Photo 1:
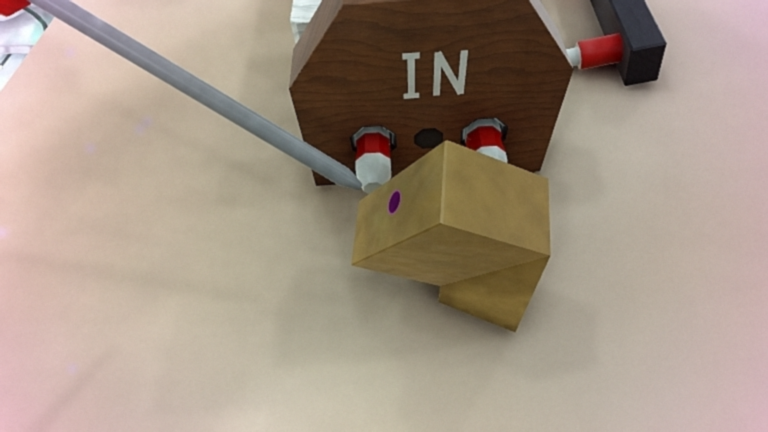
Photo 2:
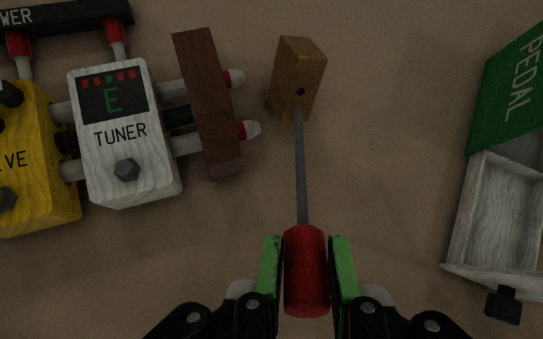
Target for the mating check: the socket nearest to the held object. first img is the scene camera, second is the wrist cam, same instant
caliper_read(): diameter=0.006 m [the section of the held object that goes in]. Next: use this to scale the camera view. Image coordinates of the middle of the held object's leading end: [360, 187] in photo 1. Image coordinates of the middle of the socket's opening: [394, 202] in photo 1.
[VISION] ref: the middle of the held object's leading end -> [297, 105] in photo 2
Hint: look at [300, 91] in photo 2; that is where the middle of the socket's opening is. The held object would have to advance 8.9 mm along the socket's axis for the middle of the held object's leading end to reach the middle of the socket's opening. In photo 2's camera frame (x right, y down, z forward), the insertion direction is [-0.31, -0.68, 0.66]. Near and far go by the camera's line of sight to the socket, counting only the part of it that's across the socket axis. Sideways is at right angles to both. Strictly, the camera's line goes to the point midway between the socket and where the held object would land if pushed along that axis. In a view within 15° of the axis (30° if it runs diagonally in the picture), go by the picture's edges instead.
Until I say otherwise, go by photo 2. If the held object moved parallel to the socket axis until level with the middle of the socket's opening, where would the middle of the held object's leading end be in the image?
[293, 98]
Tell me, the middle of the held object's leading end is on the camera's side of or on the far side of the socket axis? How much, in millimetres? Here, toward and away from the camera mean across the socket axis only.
Far side, 1 mm
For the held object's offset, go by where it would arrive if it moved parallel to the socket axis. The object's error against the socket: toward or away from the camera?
Away
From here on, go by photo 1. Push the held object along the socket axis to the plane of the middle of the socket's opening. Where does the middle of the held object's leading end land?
[386, 195]
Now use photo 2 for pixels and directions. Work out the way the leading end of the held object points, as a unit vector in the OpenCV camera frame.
[0.03, -0.74, 0.67]
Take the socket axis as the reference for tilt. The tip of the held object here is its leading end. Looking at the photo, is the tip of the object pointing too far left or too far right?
It's pointing too far right.
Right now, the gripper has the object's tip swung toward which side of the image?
Right
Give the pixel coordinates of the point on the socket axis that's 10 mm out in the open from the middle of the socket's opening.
[305, 99]
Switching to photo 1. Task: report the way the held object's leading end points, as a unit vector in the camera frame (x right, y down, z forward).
[0.85, 0.50, 0.19]
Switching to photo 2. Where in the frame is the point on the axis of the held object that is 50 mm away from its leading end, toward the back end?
[299, 155]
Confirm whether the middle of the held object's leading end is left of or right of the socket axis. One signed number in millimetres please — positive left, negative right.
7
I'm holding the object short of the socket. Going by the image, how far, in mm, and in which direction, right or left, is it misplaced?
7 mm, left
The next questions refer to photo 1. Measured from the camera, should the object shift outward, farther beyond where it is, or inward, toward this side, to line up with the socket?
Inward
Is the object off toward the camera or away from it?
away
